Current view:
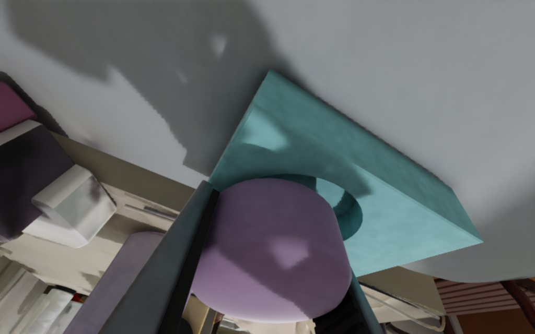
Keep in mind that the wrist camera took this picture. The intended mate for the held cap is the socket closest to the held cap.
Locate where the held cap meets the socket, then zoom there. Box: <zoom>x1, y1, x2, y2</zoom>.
<zoom>190, 44, 480, 334</zoom>
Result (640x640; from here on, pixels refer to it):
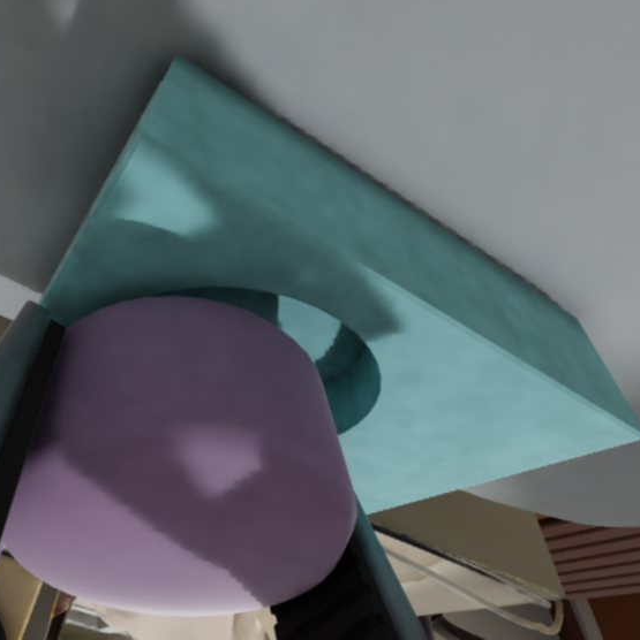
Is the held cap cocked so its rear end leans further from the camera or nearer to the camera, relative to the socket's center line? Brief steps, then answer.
If it were straight, the held cap would be seen about 61° from end-on
It's seen about 51° from end-on
Its rear end leans 61 - 51 = 10° nearer to the camera, so its leading end points further from the camera
=> nearer
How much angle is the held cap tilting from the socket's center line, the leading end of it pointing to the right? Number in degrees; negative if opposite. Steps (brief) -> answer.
Leading end at (176,404)
20 mm back along its center line: (170,504)
If it were straight, that would be at (156,511)
The difference has a component of 14.4 px to the right
At about 6.14 px/mm, that's 14.4 / 6.14 = 2.3 mm
Its rear end leans asin(2.3 / 20) = 7° that way, so its leading end points to the left
=> -7
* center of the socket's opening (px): (230,384)
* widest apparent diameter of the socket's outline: 287 px
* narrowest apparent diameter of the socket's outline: 159 px
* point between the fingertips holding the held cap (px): (169,413)
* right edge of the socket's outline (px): (373,407)
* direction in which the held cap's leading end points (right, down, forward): [0.05, -0.57, 0.82]
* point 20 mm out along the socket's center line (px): (220,482)
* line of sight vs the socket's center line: 57°
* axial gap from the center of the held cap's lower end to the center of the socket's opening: 6.8 mm
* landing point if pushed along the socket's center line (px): (181,375)
